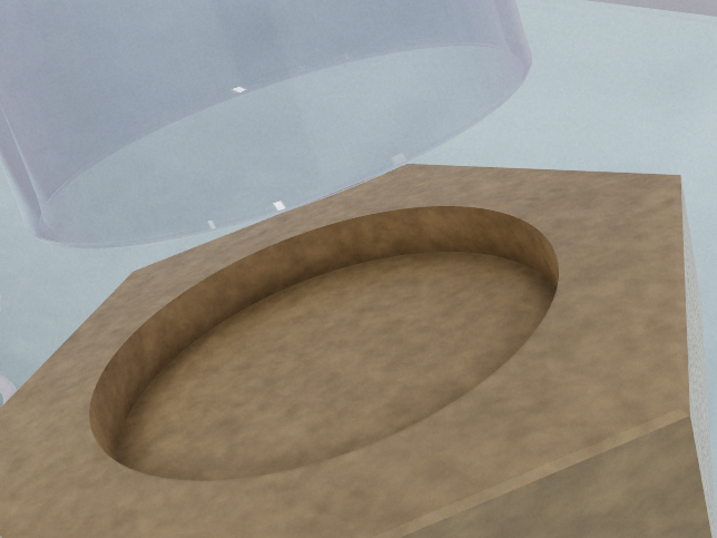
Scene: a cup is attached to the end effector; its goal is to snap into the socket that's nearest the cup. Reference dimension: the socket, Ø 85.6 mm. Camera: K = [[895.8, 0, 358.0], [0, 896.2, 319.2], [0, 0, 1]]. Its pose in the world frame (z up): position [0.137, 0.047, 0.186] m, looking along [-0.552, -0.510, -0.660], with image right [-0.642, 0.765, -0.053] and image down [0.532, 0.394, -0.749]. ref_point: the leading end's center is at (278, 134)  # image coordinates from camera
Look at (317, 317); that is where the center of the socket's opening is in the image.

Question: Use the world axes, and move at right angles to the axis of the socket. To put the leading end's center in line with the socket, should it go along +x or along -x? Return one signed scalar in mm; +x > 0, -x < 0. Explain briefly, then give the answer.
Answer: Move right ≈ -4.9 mm, along [-0.80, 0.56, 0.20]
Move to the far side ≈ 2.7 mm, along [-0.59, -0.76, -0.27]
x: -4.9 × -0.8 + 2.7 × -0.59 = 2.3 mm
So: 2.3
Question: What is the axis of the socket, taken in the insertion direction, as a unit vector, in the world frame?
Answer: [0.00, 0.34, -0.94]
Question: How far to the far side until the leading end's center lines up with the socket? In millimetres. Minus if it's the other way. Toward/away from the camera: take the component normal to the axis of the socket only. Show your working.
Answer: Leading end at (278, 134), socket at (317, 317)
Gap along the axis ≈ 33.8 mm
Pushed straight in, it lands at (345, 314)
Its miss has a component of 6.7 px to the near side
Scale that way ≈ 2.48 px/mm
Offset = 6.7 / 2.48 = 2.7 mm
So: 2.7
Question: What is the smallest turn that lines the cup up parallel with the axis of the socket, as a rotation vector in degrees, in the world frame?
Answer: [0, 2, 1]
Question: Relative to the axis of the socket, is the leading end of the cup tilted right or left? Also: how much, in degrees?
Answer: 1° left
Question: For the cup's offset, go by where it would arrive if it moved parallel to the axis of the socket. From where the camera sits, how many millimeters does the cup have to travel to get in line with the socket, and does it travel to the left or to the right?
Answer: 4.9 mm, to the left
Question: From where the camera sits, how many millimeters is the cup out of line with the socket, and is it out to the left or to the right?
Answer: 4.9 mm, to the right
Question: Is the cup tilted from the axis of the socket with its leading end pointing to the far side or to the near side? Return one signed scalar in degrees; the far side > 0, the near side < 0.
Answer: -1
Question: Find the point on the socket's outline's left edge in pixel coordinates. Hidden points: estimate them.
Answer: (90, 404)
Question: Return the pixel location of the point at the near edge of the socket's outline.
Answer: (362, 447)
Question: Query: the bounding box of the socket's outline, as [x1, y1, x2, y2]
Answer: [90, 206, 557, 480]
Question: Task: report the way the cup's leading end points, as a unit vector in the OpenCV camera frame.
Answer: [0.29, 0.85, 0.43]
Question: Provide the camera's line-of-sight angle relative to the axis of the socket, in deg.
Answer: 64
